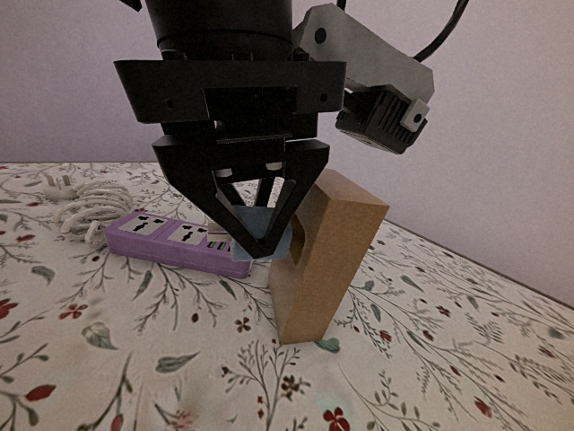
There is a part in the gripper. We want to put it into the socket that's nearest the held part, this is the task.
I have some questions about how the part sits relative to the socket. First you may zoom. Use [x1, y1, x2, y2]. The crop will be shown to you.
[180, 190, 320, 330]
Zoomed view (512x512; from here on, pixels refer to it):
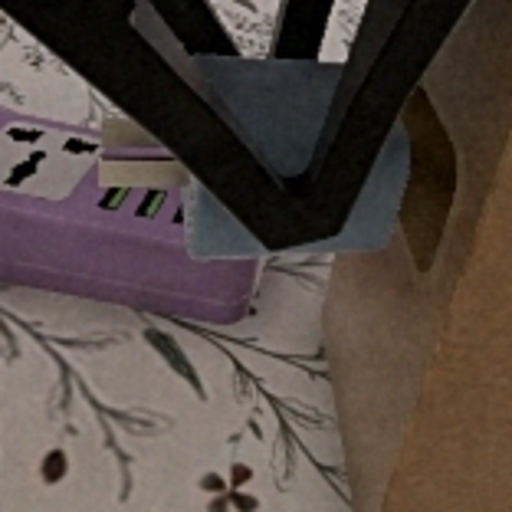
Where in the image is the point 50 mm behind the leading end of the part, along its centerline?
[127, 151]
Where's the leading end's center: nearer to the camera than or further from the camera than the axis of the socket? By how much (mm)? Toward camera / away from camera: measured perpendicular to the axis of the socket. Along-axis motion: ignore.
further, 6 mm
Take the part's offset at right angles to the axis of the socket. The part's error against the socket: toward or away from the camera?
Away
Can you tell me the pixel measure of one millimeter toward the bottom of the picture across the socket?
4.8
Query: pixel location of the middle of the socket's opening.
[417, 169]
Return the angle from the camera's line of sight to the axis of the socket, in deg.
70 degrees
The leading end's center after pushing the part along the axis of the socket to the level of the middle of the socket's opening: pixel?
[408, 154]
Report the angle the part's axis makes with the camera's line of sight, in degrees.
69 degrees
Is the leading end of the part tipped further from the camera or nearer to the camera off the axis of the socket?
further
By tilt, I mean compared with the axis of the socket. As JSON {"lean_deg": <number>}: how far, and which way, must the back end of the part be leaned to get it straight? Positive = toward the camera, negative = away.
{"lean_deg": -5}
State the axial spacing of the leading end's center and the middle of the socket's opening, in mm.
8 mm
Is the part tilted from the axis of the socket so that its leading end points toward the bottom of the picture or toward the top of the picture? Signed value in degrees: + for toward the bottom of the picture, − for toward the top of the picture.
-3
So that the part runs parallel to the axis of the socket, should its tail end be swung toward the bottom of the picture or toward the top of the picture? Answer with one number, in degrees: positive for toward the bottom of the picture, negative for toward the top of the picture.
-3
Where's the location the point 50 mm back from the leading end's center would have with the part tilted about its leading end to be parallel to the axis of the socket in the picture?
[129, 137]
